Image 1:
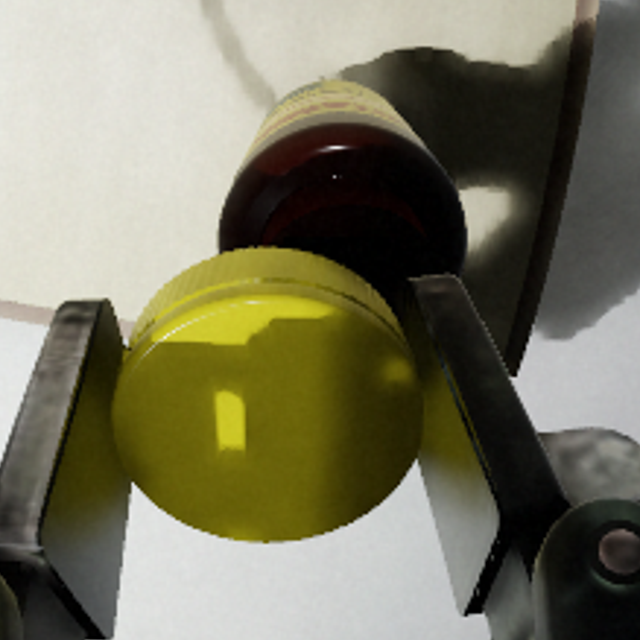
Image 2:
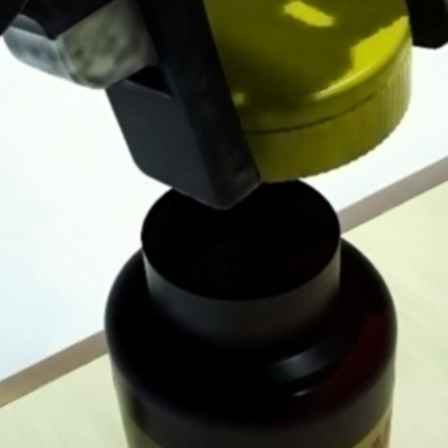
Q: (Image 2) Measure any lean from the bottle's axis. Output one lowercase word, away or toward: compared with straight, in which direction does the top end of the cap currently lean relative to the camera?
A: toward

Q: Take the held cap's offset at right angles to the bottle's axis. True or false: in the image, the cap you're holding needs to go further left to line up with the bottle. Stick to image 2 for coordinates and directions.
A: True

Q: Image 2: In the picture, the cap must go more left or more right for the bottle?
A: More left

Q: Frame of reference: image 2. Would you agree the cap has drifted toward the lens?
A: No

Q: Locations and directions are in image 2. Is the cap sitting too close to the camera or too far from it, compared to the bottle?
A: Too far

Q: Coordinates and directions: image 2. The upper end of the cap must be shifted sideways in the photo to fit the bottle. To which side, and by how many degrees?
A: Right, 3°
